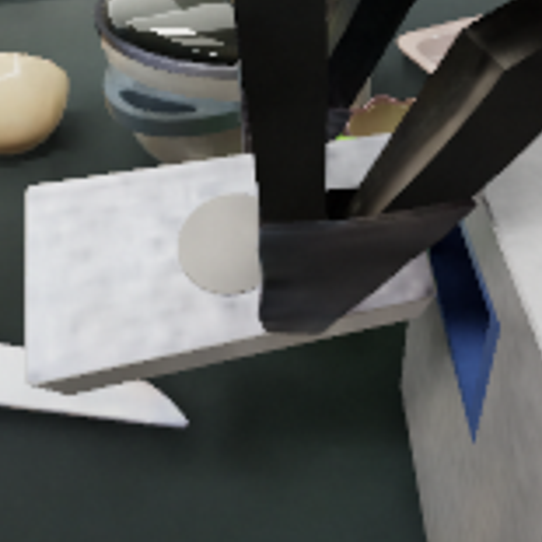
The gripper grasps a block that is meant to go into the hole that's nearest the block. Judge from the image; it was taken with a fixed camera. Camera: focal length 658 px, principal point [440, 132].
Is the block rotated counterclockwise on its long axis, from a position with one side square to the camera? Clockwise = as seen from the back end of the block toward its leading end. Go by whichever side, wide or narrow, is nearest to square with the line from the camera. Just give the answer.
Yes
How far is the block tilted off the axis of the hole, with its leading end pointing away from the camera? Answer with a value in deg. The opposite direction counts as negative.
1
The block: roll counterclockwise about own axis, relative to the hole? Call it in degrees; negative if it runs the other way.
-31
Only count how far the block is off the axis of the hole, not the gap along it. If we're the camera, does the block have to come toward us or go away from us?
toward us
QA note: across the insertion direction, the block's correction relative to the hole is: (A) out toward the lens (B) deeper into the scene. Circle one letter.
A
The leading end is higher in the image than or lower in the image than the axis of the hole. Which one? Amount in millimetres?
Higher, 11.7 mm
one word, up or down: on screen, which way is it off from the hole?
up
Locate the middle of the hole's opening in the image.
[453, 279]
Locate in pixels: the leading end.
[410, 225]
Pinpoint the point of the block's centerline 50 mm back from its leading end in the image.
[165, 270]
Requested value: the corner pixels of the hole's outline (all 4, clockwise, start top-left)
[439, 165], [490, 316], [469, 413], [428, 254]
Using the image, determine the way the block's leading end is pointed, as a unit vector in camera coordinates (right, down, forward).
[0.95, -0.14, 0.27]
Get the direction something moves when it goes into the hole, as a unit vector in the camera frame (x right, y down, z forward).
[0.98, -0.02, 0.22]
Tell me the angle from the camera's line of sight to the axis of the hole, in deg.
77 degrees
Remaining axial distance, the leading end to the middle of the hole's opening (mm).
6.1 mm
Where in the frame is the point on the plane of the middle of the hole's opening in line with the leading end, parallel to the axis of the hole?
[437, 223]
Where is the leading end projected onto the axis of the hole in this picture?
[423, 281]
